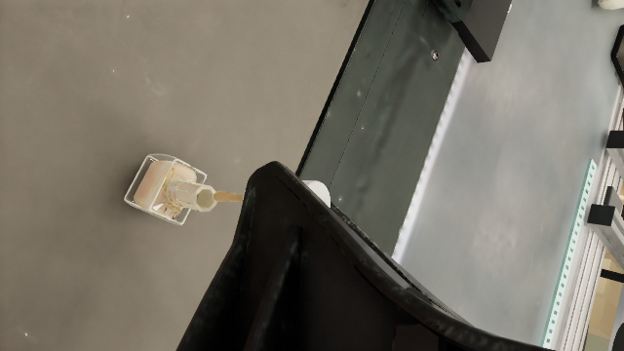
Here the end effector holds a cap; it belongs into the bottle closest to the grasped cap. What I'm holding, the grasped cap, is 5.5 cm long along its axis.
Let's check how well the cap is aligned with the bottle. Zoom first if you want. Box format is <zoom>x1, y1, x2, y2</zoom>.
<zoom>170, 150, 270, 250</zoom>
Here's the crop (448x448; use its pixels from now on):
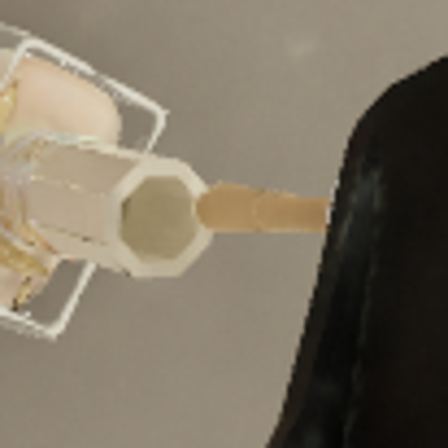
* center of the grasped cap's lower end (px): x=200, y=205
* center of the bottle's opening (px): x=159, y=219
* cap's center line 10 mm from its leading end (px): x=268, y=211
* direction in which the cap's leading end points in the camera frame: [-0.75, -0.02, 0.66]
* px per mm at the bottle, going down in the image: 11.2
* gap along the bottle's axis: 2 mm
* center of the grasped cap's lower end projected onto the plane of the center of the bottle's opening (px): x=189, y=202
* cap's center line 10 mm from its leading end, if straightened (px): x=253, y=218
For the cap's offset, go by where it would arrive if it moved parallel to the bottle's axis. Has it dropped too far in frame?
No
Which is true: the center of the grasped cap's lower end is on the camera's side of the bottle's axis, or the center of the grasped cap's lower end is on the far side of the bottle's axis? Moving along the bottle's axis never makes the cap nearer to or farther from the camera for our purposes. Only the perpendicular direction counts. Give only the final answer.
far side
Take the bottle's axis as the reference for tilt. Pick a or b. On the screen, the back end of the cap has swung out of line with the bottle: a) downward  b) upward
b
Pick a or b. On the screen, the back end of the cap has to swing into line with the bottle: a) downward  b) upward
a
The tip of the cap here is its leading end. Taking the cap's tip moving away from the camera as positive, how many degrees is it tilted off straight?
-7°
